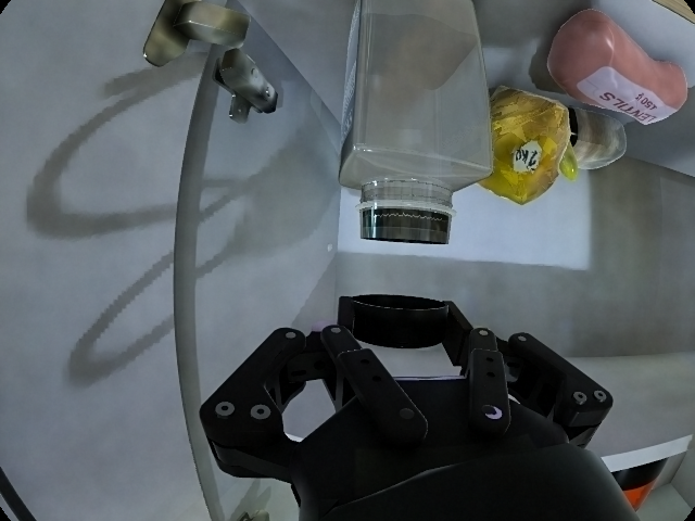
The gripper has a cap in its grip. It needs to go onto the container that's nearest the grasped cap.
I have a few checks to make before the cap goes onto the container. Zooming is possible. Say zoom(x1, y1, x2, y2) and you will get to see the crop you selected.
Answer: zoom(320, 210, 510, 400)
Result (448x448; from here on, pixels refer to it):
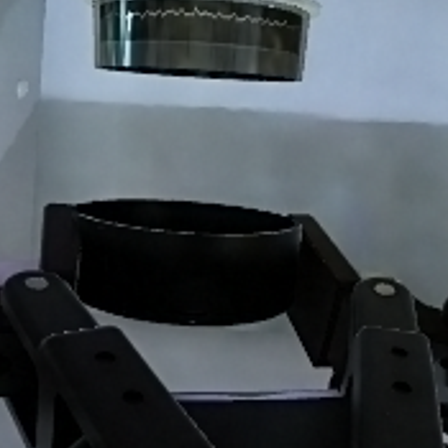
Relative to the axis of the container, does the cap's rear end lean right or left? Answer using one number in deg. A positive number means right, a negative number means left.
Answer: 0
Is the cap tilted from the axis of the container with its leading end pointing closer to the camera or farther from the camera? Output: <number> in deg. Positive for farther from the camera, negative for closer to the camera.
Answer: 1
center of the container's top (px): (198, 74)
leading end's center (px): (186, 214)
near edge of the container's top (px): (198, 69)
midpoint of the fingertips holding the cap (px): (177, 241)
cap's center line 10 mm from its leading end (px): (182, 255)
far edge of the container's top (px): (197, 77)
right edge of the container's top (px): (302, 81)
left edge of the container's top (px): (94, 68)
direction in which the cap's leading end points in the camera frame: [0.06, -1.00, -0.01]
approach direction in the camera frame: [0.06, -1.00, -0.04]
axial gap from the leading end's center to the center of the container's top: 3.30 cm
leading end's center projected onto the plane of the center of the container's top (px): (196, 74)
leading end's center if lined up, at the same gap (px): (188, 214)
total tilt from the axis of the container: 1 degree
